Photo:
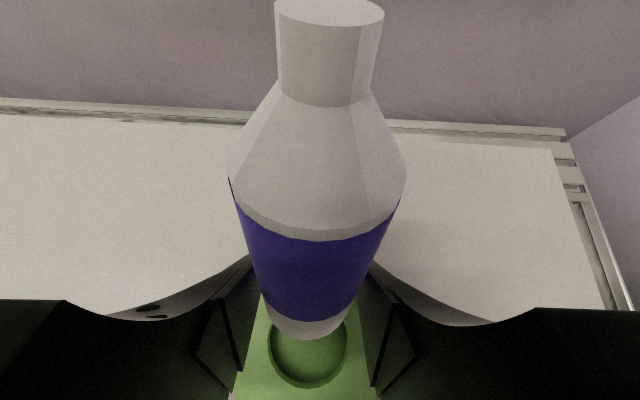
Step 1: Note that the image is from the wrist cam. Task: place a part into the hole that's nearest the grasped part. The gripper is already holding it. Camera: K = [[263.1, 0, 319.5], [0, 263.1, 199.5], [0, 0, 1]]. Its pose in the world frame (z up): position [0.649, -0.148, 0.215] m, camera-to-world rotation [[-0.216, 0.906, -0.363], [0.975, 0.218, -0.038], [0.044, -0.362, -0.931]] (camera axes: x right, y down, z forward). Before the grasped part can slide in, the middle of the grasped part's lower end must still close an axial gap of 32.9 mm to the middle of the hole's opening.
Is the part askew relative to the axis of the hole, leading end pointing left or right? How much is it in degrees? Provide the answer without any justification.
left, 1°
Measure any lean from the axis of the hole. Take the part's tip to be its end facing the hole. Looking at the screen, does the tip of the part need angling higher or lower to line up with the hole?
Higher
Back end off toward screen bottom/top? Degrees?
Toward screen top, 19°
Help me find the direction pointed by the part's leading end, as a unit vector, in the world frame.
[0.32, 0.05, -0.95]
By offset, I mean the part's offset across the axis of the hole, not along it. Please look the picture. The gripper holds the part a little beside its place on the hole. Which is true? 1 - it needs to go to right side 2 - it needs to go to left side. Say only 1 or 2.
1
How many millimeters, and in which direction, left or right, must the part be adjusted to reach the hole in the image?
1 mm, right
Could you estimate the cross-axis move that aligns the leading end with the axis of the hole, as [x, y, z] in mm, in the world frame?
[27.3, 7.2, 0.0]
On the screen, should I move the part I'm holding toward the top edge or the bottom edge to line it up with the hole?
bottom
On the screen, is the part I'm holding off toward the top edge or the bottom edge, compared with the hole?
top
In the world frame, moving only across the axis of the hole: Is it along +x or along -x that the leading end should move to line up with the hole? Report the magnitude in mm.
+x, 27 mm
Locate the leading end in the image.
(307, 293)
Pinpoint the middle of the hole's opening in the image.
(308, 339)
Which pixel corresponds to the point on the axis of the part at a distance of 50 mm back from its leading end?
(311, 251)
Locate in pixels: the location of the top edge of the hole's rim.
(309, 295)
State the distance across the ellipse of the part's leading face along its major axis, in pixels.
86 px
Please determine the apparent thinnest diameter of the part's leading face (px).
85 px
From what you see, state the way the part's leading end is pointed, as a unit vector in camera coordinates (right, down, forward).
[-0.06, 0.64, 0.77]
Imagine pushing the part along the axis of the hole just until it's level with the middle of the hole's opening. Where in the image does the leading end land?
(307, 294)
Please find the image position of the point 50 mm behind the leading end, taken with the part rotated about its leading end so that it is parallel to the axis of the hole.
(308, 289)
